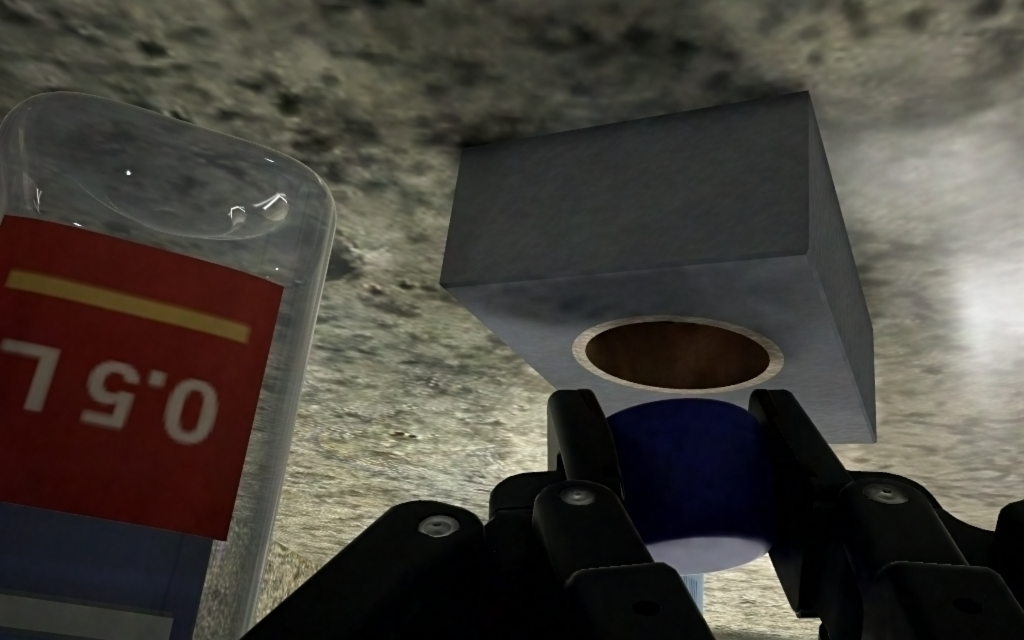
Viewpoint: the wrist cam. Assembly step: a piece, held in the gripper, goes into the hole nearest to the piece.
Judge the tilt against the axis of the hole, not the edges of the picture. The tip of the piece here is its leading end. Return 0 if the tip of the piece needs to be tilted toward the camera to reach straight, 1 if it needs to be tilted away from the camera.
0
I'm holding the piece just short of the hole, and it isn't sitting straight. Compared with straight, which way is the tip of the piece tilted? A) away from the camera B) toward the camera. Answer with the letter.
A
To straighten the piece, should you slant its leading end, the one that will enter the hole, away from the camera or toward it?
toward
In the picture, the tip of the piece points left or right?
left
